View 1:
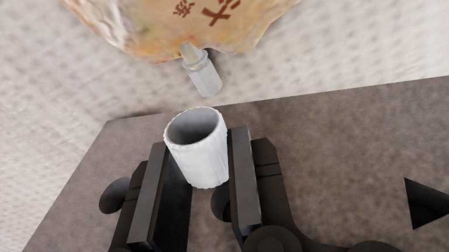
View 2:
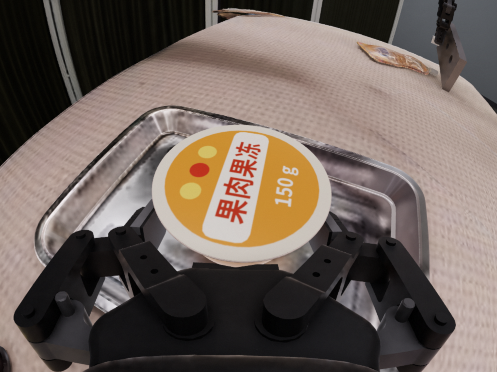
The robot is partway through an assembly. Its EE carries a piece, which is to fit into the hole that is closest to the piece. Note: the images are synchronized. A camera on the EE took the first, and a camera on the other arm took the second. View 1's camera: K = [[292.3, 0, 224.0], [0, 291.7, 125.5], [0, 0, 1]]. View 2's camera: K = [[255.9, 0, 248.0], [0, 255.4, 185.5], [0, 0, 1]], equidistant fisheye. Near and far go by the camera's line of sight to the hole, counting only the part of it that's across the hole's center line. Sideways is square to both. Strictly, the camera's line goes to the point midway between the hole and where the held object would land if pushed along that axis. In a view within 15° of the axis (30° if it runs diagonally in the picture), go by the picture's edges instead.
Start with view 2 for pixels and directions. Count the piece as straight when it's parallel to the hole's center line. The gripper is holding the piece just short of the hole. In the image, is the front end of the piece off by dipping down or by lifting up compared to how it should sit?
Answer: up

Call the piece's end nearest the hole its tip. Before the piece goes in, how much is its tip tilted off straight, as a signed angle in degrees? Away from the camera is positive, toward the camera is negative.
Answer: -8°

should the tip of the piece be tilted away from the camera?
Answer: yes
